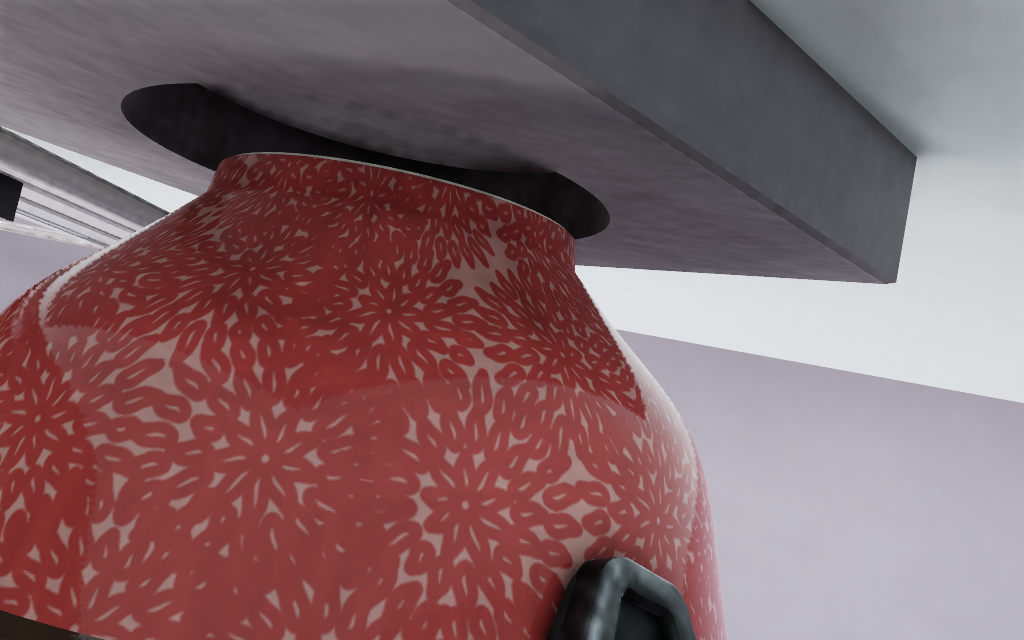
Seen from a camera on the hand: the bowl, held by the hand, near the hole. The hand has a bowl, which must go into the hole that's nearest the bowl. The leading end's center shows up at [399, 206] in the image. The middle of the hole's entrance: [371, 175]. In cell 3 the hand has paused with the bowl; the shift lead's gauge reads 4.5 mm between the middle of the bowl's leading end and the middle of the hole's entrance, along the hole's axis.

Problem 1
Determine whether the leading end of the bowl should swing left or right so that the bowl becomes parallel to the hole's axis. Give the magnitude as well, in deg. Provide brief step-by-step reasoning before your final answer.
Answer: Leading end at [399, 206]
50 mm back along its center line: [329, 544]
If it were straight, that would be at [325, 544]
The difference has a component of 4.5 px right
At about 7.07 px/mm, that's 4.5 / 7.07 = 0.6 mm
Its rear end leans asin(0.6 / 50) = 1° that way, so its leading end points left
=> 1 degree right
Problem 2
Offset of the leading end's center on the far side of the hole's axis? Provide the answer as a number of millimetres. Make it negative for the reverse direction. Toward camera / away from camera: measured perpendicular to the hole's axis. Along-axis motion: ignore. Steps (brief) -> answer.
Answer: Leading end at [399, 206], hole at [371, 175]
Gap along the axis ≈ 4.5 mm
Pushed straight in, it lands at [406, 177]
Its miss has a component of 7.0 px toward the camera
Scale that way ≈ 1.43 px/mm
Offset = 7.0 / 1.43 = 4.9 mm
=> -4.9
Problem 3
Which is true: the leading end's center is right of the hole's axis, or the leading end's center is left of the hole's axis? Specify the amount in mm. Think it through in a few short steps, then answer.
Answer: Leading end at [399, 206], hole at [371, 175]
Gap along the axis ≈ 4.5 mm
Pushed straight in, it lands at [406, 177]
Its miss has a component of 34.7 px right
Scale that way ≈ 6.75 px/mm
Offset = 34.7 / 6.75 = 5.1 mm
=> 5.1 mm right
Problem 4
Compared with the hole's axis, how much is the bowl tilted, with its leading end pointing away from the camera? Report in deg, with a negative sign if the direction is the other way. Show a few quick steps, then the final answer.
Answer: If it were straight, the bowl would be seen about 79° from end-on
It's seen about 80° from end-on
Its rear end leans 80 - 79 = 1° away from the camera, so its leading end points toward the camera
=> -1
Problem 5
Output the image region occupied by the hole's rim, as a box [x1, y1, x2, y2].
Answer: [120, 83, 608, 241]
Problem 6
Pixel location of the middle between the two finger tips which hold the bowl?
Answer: [654, 632]
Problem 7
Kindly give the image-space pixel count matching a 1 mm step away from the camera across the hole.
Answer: 1.4
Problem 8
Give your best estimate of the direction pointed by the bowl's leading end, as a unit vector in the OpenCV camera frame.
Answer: [0.19, -0.98, 0.10]
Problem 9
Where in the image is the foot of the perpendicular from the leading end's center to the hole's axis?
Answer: [364, 204]
